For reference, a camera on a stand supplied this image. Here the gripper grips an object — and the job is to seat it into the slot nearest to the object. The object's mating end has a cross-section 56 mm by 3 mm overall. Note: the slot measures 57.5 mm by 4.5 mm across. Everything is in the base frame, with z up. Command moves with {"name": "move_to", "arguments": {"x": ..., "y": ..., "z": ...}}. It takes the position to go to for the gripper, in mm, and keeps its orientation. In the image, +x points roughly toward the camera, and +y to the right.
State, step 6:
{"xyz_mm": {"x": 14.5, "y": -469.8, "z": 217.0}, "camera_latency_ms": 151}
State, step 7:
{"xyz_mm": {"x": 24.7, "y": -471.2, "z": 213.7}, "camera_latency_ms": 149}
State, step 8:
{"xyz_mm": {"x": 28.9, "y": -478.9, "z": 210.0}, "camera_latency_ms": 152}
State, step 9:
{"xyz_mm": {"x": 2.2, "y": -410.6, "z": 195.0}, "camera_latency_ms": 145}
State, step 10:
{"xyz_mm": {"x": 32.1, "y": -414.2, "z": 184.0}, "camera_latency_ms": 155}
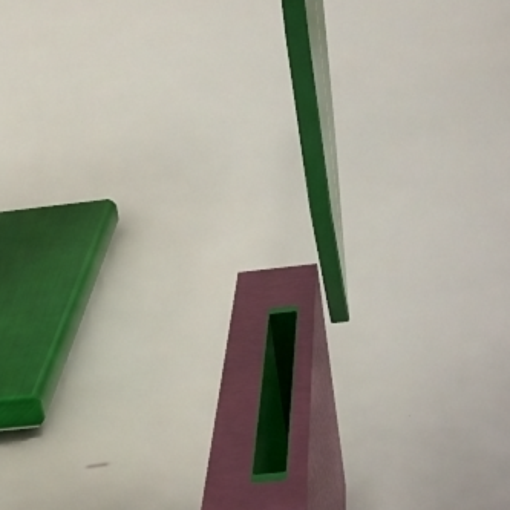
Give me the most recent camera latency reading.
155 ms
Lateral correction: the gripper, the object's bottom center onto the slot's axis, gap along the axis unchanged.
{"name": "move_to", "arguments": {"x": 50.8, "y": -427.7, "z": 184.0}}
